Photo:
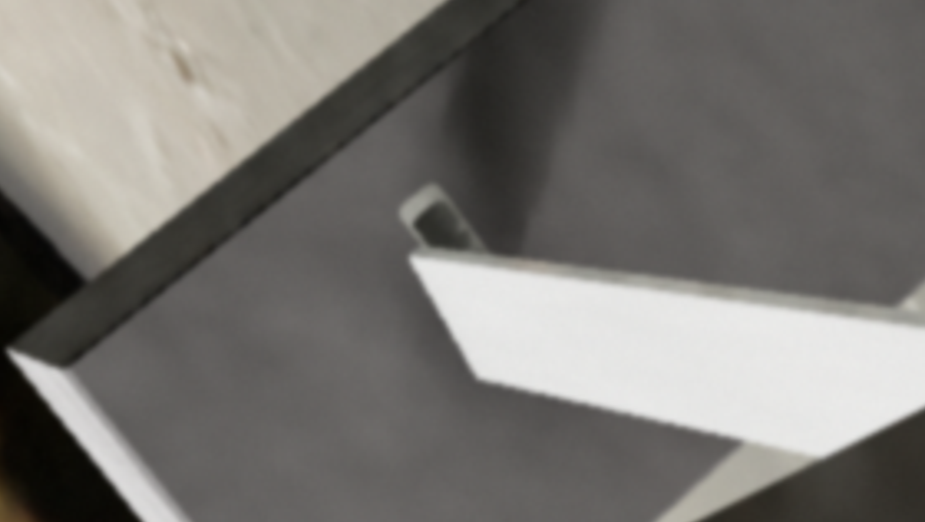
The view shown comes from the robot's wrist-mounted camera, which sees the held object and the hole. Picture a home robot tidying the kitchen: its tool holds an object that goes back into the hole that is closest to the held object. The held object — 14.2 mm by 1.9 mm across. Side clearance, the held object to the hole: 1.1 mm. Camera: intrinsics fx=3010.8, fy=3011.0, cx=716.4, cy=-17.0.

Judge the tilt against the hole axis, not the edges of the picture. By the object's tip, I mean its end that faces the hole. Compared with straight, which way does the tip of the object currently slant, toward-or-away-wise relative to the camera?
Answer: Toward the camera
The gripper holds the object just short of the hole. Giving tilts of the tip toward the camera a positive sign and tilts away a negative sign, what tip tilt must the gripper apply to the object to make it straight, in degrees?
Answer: -5°
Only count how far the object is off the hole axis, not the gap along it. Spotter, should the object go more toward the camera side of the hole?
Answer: No
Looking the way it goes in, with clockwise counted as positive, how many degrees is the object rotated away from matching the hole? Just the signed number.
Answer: +7
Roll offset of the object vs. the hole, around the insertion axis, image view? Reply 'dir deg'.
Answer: cw 7
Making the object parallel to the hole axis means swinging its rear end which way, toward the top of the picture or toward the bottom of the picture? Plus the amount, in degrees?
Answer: 1° up
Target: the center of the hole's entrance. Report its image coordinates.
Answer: (475, 274)
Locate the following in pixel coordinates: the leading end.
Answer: (451, 312)
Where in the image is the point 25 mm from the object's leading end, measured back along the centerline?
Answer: (553, 331)
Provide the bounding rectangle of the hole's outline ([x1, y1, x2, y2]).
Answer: [409, 196, 540, 353]
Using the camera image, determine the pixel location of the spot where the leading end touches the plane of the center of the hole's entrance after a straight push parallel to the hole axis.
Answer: (439, 310)
